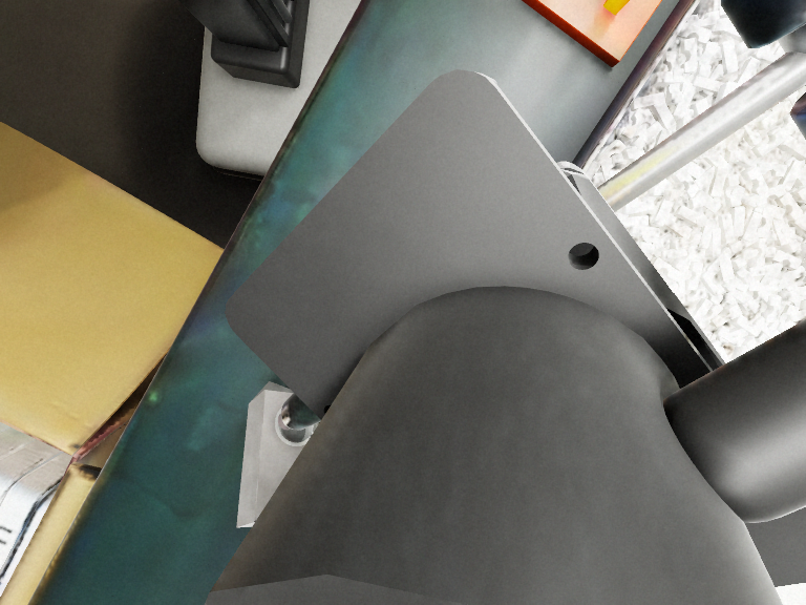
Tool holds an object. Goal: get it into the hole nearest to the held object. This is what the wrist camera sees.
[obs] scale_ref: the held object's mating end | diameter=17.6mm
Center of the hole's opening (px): [296, 423]
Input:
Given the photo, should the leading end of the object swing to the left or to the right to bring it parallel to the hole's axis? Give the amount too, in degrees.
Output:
10 deg right
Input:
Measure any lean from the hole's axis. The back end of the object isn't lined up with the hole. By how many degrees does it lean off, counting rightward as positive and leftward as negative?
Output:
+10°
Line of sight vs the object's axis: 40 deg
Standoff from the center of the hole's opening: 3.1 mm
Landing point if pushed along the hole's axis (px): [282, 423]
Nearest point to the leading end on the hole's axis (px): [298, 422]
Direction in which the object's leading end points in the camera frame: [-0.71, 0.53, 0.47]
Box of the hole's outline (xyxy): [278, 405, 313, 442]
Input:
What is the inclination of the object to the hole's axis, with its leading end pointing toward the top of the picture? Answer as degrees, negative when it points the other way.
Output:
-9
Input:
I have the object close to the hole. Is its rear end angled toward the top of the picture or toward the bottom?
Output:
Top
